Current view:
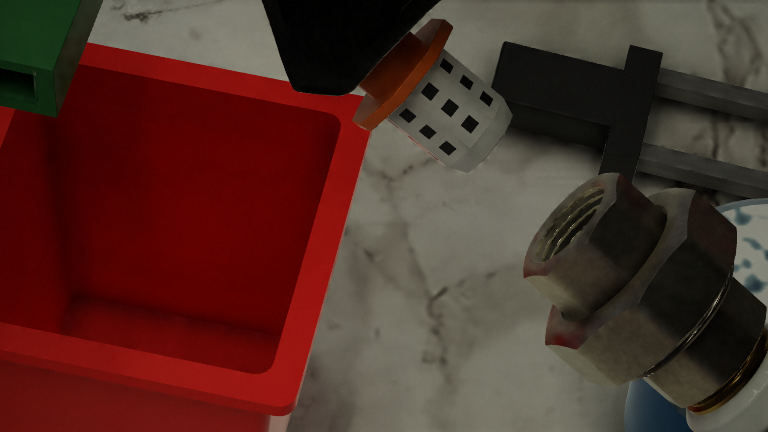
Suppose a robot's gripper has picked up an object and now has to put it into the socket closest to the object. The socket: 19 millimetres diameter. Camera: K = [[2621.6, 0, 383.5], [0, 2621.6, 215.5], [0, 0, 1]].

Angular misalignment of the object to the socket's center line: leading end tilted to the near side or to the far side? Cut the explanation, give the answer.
Near side
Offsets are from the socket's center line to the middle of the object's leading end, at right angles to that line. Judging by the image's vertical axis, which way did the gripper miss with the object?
Up
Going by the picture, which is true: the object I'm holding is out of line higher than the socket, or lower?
higher
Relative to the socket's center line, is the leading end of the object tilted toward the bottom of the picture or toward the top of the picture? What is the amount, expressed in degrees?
Up, 2.0 degrees
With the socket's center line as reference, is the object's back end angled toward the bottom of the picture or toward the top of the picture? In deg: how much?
Down, 2.0 degrees
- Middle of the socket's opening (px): (567,222)
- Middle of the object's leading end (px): (487,143)
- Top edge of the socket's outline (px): (600,185)
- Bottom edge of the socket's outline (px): (535,259)
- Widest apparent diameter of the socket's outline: 97 px
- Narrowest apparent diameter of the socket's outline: 29 px
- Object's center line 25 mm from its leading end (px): (389,63)
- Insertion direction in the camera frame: [0.74, 0.63, 0.25]
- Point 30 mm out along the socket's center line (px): (455,124)
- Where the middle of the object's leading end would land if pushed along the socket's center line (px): (570,216)
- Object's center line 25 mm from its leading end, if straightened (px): (392,60)
